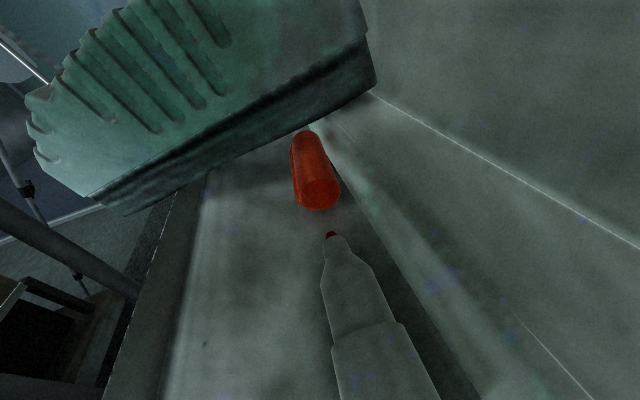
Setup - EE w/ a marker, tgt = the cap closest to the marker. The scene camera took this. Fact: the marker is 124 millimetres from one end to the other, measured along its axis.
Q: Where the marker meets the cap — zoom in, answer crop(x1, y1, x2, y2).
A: crop(210, 130, 420, 340)
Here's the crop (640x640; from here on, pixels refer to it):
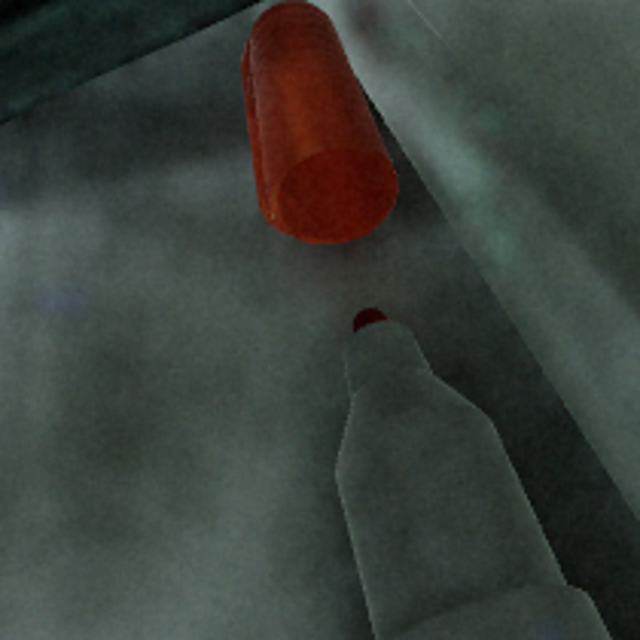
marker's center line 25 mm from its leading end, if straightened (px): (434, 568)
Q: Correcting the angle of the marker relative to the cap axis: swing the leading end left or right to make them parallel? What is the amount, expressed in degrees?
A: right, 3 degrees
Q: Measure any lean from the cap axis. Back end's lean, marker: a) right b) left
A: a
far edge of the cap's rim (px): (345, 237)
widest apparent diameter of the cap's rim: 115 px
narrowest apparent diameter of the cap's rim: 89 px
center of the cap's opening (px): (334, 196)
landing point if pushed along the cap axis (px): (335, 199)
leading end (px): (366, 314)
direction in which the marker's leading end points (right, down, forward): [-0.22, -0.63, 0.75]
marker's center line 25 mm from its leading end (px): (453, 563)
